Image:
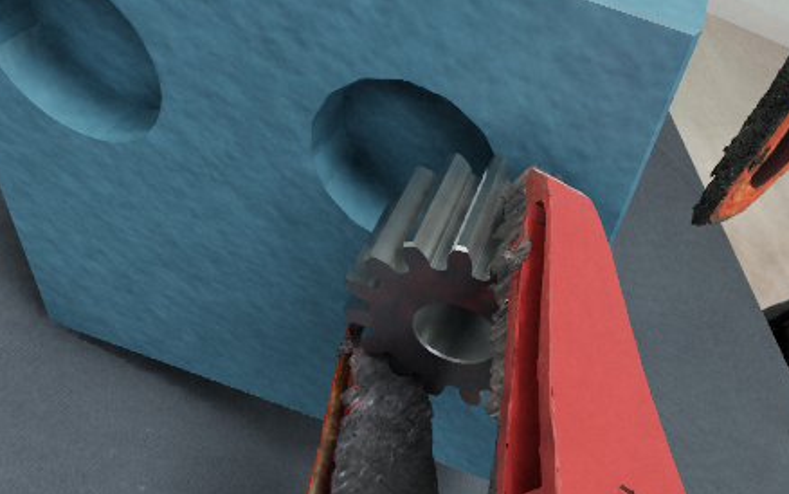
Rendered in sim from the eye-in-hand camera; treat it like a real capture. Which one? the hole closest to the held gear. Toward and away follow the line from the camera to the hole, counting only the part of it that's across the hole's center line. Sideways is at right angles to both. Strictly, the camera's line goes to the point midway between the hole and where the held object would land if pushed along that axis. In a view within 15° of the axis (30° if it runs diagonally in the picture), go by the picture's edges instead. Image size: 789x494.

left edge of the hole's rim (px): [312, 119]
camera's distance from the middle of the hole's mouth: 15.7 cm
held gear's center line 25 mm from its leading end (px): [455, 333]
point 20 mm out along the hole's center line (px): [366, 230]
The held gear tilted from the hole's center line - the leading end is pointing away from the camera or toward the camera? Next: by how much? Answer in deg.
toward, 1 degree
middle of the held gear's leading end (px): [491, 240]
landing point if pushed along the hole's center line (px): [505, 210]
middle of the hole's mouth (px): [405, 172]
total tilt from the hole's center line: 3 degrees
